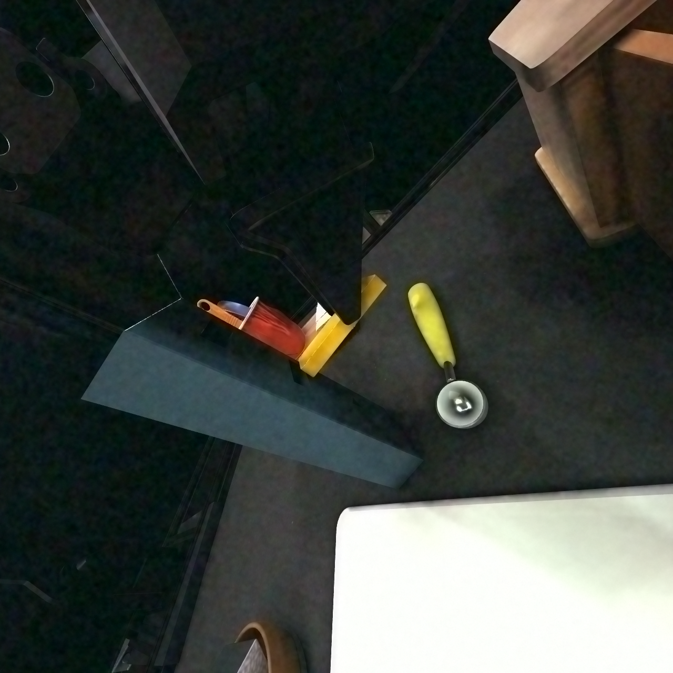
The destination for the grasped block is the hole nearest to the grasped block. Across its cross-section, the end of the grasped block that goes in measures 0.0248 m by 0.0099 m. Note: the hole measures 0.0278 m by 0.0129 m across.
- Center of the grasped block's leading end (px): [305, 368]
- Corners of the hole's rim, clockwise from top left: [288, 359], [304, 367], [312, 390], [294, 381]
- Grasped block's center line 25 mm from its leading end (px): [327, 339]
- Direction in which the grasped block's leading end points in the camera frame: [-0.62, 0.79, 0.01]
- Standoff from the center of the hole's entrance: 1 mm
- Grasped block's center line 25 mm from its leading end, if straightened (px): [327, 338]
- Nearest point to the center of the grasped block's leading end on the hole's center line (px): [300, 372]
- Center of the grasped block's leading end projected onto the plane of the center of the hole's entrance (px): [303, 369]

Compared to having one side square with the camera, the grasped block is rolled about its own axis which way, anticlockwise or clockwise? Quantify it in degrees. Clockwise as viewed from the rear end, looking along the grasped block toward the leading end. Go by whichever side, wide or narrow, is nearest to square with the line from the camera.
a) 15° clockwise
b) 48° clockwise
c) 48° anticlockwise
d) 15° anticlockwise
d

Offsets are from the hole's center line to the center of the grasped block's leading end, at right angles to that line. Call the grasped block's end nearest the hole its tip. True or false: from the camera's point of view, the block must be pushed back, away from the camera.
False

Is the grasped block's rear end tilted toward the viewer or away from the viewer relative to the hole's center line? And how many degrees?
Away, 5°

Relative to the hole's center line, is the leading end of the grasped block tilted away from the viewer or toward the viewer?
Toward

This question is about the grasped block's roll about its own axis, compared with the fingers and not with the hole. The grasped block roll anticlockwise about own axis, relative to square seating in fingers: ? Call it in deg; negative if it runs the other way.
-9

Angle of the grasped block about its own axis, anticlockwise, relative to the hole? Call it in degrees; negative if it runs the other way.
-11

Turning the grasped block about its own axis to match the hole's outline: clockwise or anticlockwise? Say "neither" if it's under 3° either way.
Anticlockwise
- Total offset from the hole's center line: 11 mm
